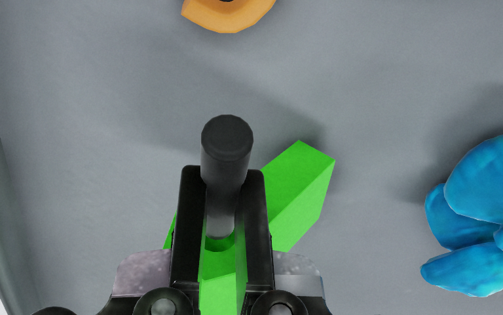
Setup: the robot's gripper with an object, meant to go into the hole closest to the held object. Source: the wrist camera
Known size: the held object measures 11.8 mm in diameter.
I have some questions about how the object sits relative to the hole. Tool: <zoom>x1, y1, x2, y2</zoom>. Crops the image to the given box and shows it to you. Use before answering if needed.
<zoom>100, 80, 320, 300</zoom>
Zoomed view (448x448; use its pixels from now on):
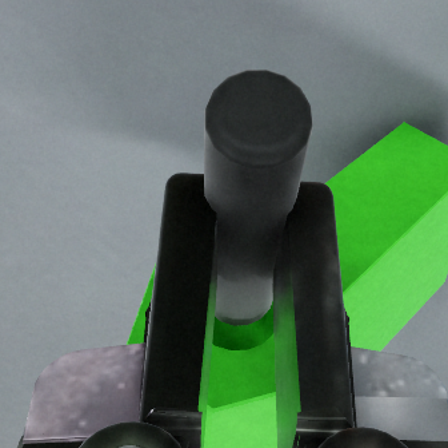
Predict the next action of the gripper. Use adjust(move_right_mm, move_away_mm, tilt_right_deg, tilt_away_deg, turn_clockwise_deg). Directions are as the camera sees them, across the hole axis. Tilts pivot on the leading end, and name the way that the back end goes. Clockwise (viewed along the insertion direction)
adjust(0.0, -2.2, 0, 25, 0)
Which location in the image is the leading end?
(238, 294)
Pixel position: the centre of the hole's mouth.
(236, 317)
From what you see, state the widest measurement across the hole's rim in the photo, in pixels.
83
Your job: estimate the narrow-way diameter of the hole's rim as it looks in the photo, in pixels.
63
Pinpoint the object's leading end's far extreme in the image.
(241, 261)
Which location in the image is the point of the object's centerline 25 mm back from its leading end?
(244, 244)
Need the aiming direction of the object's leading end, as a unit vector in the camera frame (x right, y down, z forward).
[-0.10, 0.41, 0.90]
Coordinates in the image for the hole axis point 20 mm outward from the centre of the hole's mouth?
(243, 234)
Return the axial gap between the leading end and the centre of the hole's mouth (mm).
3.3
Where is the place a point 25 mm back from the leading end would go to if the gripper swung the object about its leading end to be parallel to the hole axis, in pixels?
(248, 185)
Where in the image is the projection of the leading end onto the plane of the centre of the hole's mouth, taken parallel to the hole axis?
(237, 307)
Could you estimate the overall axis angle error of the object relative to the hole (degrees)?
25
